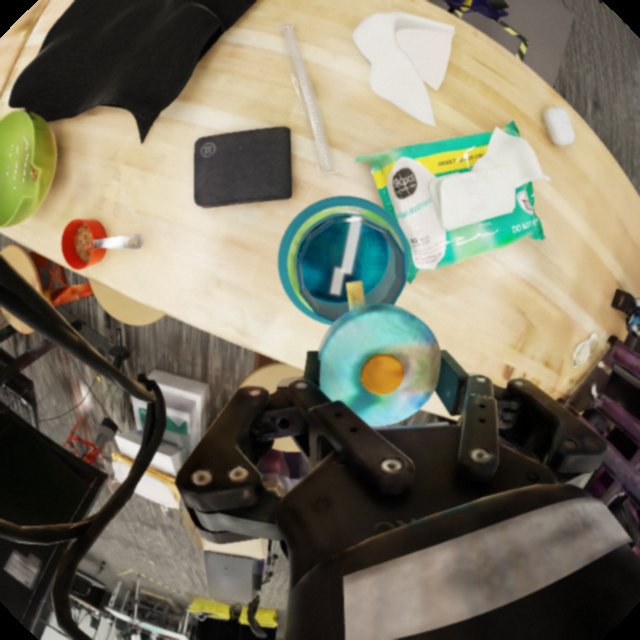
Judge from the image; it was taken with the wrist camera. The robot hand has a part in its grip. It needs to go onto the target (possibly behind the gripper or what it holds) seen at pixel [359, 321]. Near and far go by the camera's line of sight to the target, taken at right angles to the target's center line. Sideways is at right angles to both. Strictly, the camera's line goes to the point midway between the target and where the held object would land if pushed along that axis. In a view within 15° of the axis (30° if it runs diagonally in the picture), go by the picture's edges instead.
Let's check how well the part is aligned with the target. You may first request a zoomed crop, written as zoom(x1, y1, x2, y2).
zoom(280, 260, 490, 470)
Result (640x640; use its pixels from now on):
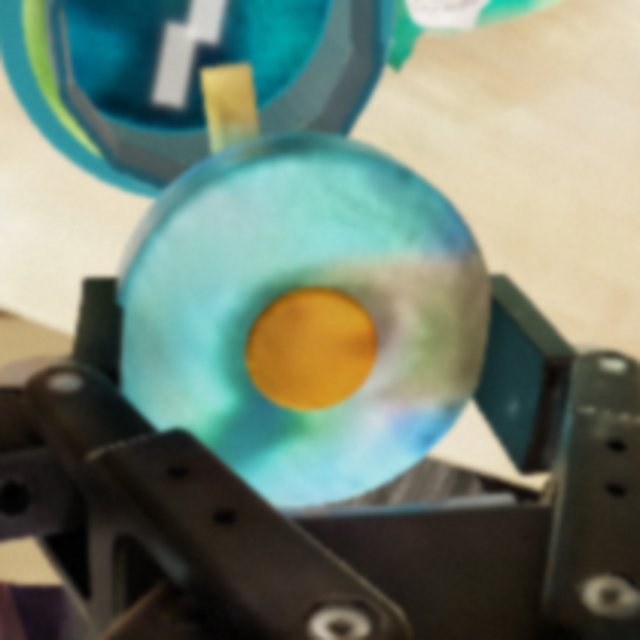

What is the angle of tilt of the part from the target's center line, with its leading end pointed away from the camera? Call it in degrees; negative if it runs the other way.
7.4

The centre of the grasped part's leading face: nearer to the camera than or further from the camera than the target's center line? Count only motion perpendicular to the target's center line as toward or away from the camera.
Further

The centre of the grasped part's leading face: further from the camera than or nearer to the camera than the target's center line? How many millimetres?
25 mm further
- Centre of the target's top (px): (242, 186)
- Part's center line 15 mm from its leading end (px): (309, 342)
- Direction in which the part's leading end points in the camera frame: [0.01, -0.21, 0.98]
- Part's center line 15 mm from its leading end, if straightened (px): (311, 352)
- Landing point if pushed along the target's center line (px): (288, 296)
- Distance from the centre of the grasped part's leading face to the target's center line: 25 mm
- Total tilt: 7.6°
